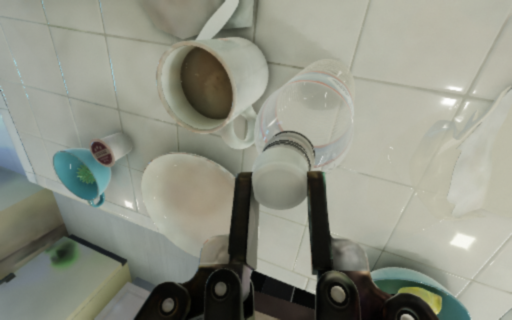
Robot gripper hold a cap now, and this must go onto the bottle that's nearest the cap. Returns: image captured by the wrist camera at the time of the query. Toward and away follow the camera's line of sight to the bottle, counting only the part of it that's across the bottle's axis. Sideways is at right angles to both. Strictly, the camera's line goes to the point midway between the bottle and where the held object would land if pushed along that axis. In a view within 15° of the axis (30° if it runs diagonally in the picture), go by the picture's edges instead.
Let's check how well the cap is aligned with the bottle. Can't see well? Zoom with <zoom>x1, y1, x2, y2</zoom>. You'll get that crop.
<zoom>210, 100, 320, 210</zoom>
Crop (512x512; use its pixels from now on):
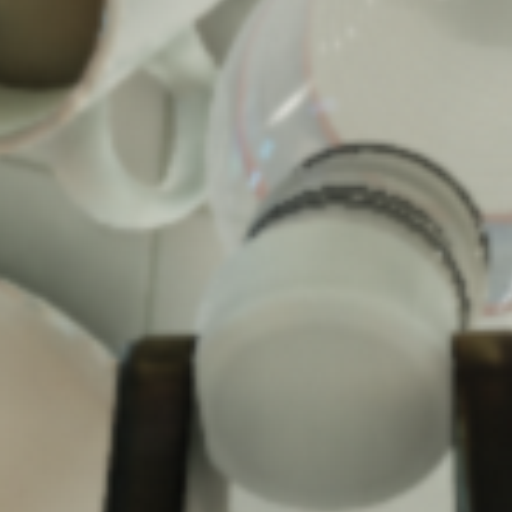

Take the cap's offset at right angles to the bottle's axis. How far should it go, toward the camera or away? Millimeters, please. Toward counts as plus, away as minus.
-1 mm

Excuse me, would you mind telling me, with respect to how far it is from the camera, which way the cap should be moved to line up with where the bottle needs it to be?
Farther from the camera

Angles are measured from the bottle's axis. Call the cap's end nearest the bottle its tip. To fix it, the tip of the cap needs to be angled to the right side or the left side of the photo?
It needs to be angled to the right side.

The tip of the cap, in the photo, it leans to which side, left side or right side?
left

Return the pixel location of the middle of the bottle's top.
x=336, y=320

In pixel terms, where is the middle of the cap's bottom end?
x=325, y=333

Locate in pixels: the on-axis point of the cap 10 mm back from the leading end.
x=322, y=395

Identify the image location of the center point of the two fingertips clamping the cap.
x=327, y=374

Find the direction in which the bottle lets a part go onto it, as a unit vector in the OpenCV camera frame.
[0.34, -0.45, 0.83]

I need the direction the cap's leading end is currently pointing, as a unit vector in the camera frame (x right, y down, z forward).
[0.11, -0.53, 0.84]

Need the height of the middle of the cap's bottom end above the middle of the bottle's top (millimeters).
5

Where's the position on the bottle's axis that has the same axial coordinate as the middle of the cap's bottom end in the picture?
x=323, y=345

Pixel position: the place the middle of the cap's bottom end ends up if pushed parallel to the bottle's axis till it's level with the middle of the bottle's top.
x=338, y=308
